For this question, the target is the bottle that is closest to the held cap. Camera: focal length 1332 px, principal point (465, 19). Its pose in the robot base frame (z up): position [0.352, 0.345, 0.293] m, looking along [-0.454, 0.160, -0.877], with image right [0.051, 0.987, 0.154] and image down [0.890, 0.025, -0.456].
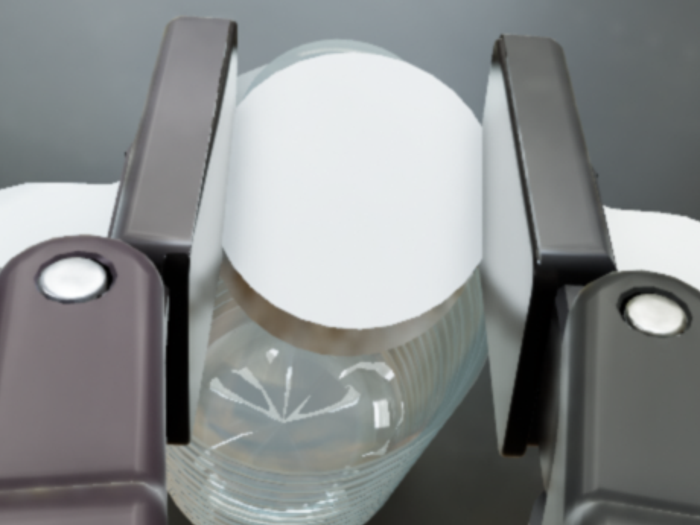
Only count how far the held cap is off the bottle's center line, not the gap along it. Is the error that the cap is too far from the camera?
No
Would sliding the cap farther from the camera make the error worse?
No
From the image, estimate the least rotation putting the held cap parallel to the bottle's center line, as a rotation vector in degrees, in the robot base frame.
[0, -1, 0]
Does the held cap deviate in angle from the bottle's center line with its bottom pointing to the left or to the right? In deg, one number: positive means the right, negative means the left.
0
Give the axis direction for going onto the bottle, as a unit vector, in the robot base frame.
[0.00, 0.00, -1.00]
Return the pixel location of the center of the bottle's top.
(341, 132)
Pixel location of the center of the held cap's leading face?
(347, 220)
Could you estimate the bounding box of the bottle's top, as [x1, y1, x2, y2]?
[234, 38, 445, 234]
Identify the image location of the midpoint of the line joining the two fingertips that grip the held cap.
(359, 109)
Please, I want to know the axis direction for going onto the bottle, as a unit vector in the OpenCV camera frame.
[-0.15, 0.46, 0.88]
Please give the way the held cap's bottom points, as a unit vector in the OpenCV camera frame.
[-0.15, 0.45, 0.88]
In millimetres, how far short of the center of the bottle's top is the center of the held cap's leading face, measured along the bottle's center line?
7.8 mm
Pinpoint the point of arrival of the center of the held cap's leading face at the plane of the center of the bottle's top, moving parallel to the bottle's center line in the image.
(342, 242)
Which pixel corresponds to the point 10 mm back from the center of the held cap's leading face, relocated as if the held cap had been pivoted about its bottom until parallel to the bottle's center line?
(354, 189)
